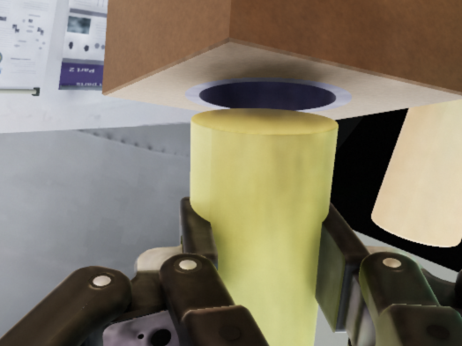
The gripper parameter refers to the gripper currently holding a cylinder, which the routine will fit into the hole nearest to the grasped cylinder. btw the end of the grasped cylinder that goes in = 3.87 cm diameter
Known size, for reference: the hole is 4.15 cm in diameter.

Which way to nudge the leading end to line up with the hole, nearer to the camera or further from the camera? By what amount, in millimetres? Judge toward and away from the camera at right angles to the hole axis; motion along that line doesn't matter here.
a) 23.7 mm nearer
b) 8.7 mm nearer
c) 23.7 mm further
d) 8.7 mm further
c
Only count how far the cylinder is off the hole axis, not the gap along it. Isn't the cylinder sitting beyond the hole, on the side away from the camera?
No
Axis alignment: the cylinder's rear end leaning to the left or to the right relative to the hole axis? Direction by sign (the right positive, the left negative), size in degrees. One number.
-0.4
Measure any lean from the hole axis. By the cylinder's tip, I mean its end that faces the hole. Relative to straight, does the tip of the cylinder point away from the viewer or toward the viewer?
toward
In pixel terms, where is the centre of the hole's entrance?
(266, 98)
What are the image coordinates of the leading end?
(262, 119)
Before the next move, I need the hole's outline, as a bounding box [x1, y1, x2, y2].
[199, 81, 335, 111]
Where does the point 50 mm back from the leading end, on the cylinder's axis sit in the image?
(250, 289)
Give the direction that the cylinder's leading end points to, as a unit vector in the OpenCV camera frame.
[0.00, -0.94, -0.33]
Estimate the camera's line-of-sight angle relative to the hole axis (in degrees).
77.9°
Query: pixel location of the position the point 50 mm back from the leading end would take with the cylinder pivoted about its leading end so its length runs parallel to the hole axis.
(250, 309)
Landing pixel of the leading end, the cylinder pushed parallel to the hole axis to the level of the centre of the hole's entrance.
(265, 78)
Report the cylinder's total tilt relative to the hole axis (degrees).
19.9°
